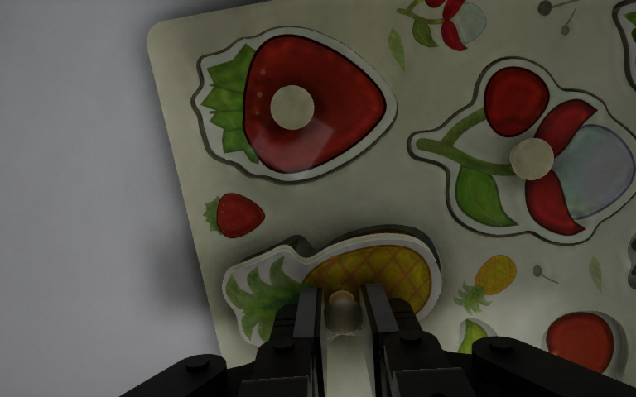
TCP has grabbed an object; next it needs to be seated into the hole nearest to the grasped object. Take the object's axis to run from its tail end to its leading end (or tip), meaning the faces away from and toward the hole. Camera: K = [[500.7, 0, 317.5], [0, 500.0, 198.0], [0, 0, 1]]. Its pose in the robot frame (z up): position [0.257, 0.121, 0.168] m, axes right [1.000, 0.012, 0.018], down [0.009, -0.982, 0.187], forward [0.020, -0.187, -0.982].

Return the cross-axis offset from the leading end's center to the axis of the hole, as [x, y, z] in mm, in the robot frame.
[3.3, -3.3, 0.0]

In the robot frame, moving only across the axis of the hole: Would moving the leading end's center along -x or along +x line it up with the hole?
+x

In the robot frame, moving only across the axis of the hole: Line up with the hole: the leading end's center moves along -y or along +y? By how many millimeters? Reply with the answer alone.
3.3 mm -y

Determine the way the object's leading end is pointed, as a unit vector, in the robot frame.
[0.00, 0.28, -0.96]

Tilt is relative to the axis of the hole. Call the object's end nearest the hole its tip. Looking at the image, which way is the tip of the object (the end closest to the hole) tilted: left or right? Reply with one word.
right

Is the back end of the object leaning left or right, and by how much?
Left, 3°

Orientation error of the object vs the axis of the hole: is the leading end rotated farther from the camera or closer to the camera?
Closer

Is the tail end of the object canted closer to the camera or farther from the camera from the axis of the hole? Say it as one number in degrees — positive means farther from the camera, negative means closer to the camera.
16

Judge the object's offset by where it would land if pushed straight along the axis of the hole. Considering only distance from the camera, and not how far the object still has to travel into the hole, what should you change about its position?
Move it farther from the camera

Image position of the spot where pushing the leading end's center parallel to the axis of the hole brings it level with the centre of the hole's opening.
[332, 278]

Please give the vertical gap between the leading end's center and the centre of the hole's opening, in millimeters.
8.7

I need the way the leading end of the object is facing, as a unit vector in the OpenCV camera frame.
[-0.01, -0.45, 0.89]

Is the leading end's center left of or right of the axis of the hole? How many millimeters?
2.7 mm left

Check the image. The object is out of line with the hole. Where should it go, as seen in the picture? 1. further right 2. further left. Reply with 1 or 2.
1

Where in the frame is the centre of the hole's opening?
[341, 287]

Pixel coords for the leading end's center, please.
[333, 287]

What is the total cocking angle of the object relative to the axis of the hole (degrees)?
16
